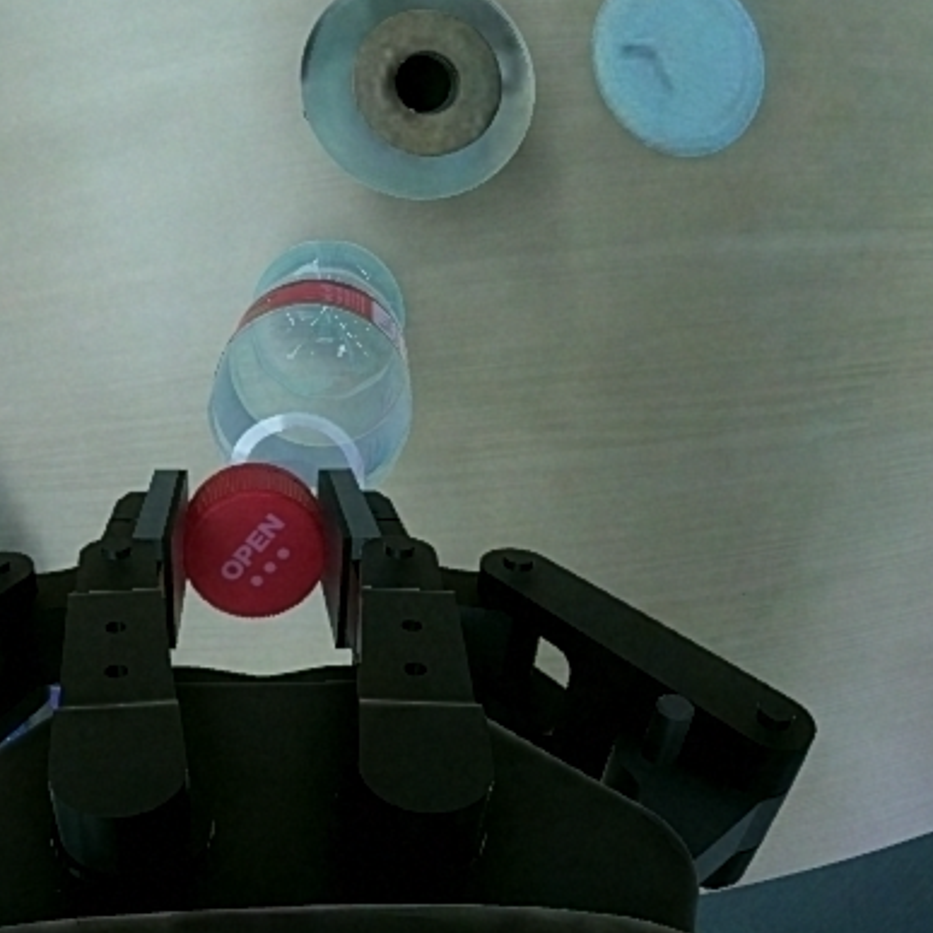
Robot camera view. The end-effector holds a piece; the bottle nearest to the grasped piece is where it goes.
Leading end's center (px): (253, 527)
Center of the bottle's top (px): (296, 476)
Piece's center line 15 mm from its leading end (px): (254, 559)
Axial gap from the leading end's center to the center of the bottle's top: 22.7 mm
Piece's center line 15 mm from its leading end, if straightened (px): (241, 569)
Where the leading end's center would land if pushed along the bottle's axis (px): (267, 474)
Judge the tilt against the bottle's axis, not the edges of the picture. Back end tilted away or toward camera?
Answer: toward
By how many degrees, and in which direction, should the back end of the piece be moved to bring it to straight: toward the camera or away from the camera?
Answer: 11.1°, away from the camera
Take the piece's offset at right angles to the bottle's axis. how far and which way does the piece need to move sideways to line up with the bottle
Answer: 6.6 mm right
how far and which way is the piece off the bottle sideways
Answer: 6.6 mm left
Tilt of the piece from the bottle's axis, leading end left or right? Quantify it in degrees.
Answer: Left, 7.5°
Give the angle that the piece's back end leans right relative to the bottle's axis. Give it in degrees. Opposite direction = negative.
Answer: +7.5
